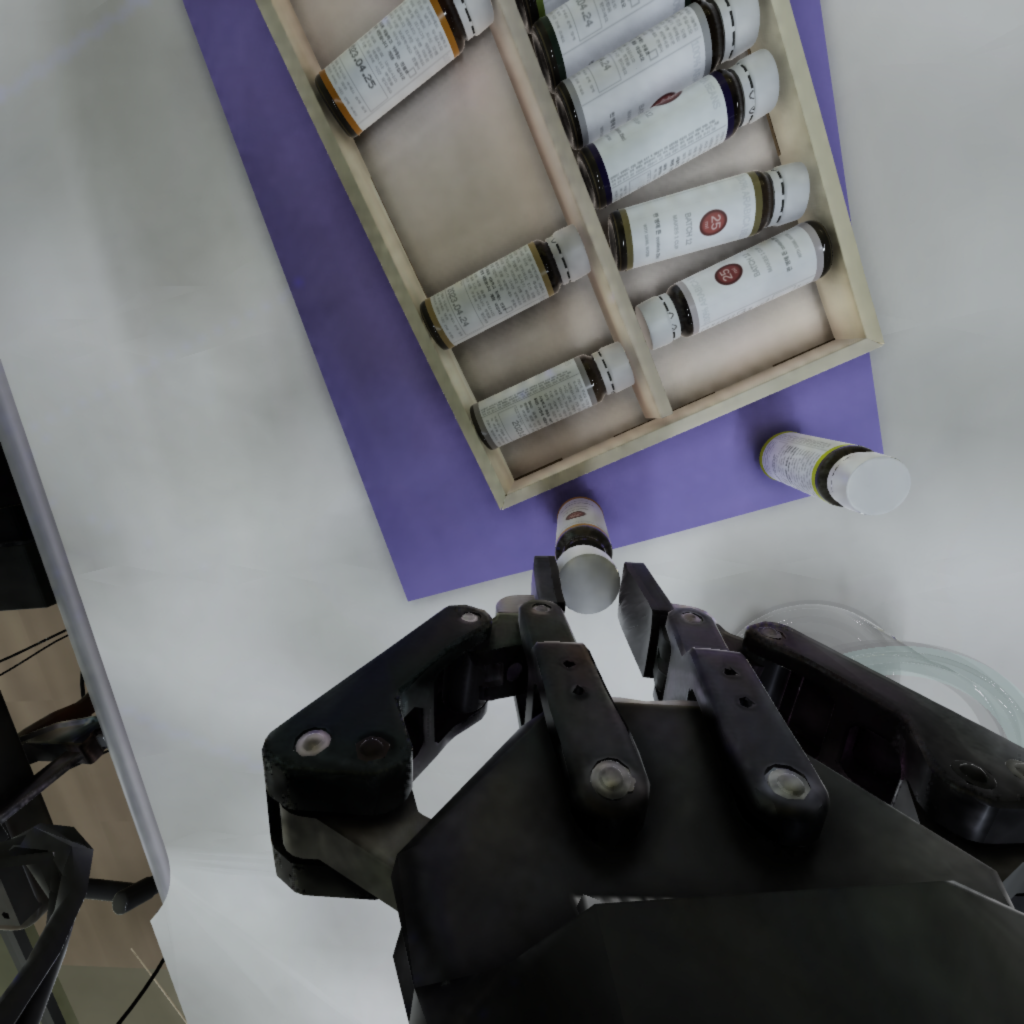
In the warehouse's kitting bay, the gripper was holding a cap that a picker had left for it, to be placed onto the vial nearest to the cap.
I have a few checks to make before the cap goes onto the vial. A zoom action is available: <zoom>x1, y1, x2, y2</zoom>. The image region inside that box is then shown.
<zoom>510, 500, 630, 620</zoom>
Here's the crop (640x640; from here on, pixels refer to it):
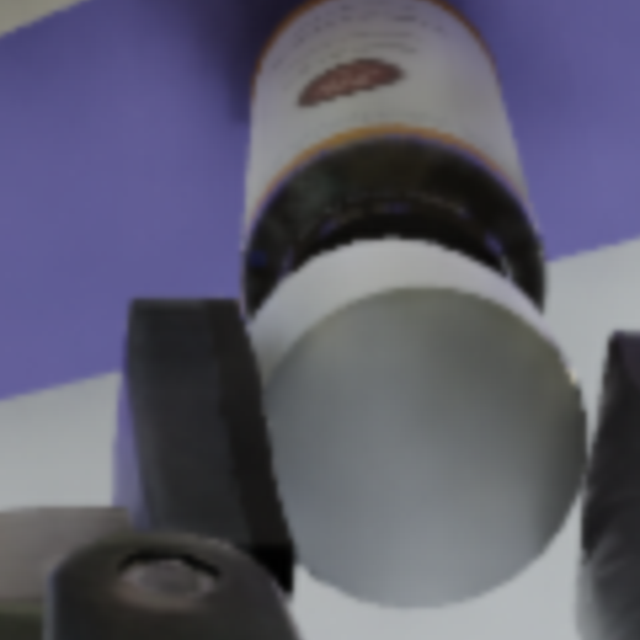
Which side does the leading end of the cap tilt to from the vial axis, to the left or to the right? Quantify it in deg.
Left, 7°
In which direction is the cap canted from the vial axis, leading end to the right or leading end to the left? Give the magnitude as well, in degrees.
Left, 7°
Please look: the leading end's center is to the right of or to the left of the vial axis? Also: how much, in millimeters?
Left, 1.0 mm
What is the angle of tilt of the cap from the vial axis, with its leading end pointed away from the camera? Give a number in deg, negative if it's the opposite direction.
4
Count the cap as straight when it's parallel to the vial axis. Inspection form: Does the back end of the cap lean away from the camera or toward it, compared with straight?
The back end leans 4° toward the camera.
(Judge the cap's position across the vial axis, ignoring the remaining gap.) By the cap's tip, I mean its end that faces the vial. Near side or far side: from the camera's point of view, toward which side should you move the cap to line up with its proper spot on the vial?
Far side
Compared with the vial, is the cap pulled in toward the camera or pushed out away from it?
Pulled in
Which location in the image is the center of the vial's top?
(397, 327)
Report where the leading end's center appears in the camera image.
(388, 387)
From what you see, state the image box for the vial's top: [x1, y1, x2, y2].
[277, 213, 519, 439]
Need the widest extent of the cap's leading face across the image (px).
310 px
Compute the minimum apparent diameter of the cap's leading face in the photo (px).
294 px
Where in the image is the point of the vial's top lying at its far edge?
(407, 440)
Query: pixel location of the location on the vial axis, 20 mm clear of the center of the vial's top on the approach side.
(407, 429)
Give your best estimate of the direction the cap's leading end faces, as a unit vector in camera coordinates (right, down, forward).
[0.00, -0.17, 0.99]
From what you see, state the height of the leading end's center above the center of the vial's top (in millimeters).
21.8 mm
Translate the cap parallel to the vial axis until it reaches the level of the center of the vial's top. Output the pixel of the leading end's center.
(379, 281)
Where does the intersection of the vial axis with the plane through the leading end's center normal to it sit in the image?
(408, 439)
